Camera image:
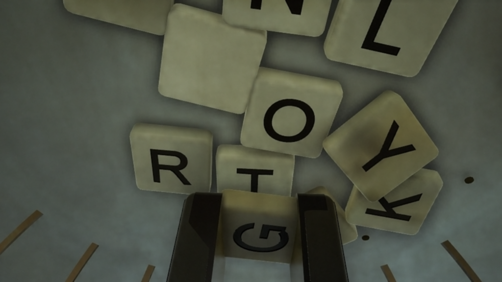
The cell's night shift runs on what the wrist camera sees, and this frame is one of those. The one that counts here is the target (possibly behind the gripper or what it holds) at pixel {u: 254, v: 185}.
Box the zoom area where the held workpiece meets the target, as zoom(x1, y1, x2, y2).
zoom(180, 82, 380, 282)
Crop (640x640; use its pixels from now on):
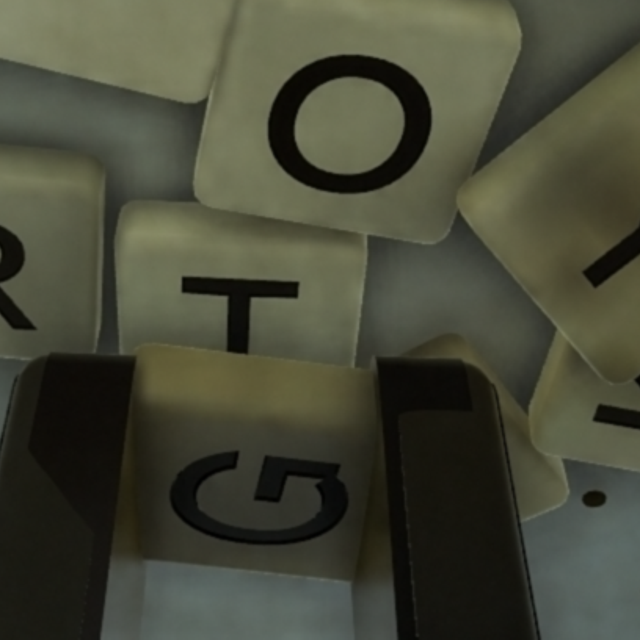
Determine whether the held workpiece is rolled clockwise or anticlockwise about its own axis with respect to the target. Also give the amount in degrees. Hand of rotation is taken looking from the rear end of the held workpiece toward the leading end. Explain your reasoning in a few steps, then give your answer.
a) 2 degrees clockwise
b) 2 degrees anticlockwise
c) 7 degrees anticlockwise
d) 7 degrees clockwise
Across its leading end, its midline runs from (119, 425) to (393, 457)
Matched to the target, that would run from (119, 435) to (396, 448)
So it's rolled about 7° clockwise
=> d
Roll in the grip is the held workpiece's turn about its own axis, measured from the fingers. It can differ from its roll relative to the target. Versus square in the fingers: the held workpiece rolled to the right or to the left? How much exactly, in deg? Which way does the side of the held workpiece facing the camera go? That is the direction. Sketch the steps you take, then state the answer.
Across its leading end, its midline runs from (119, 425) to (393, 457)
Square in the fingers, that would run from (119, 435) to (396, 447)
So it's rolled about 7° to the right
=> right, 7 degrees
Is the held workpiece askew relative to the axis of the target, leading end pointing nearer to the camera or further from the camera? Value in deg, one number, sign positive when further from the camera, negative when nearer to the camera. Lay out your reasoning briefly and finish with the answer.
Leading end at (257, 441)
10 mm back along its center line: (253, 575)
If it were straight, that would be at (252, 569)
The difference has a component of 6.5 px further from the camera
At about 9.5 px/mm, that's 6.5 / 9.5 = 0.7 mm
Its rear end leans asin(0.7 / 10) = 4° that way, so its leading end points nearer to the camera
=> -4
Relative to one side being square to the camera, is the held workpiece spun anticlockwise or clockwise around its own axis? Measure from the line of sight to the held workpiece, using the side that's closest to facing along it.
clockwise
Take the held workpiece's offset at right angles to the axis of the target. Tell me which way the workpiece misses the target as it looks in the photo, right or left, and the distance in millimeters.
Right, 1.9 millimeters
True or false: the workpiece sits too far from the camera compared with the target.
False
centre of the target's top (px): (237, 332)
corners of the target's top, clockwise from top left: (110, 234), (371, 246), (349, 420), (119, 408)
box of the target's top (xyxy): [110, 234, 371, 420]
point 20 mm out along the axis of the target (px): (223, 554)
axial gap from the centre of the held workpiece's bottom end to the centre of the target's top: 12.6 mm
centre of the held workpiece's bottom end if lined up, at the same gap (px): (229, 462)
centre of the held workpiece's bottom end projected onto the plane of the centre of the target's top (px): (262, 312)
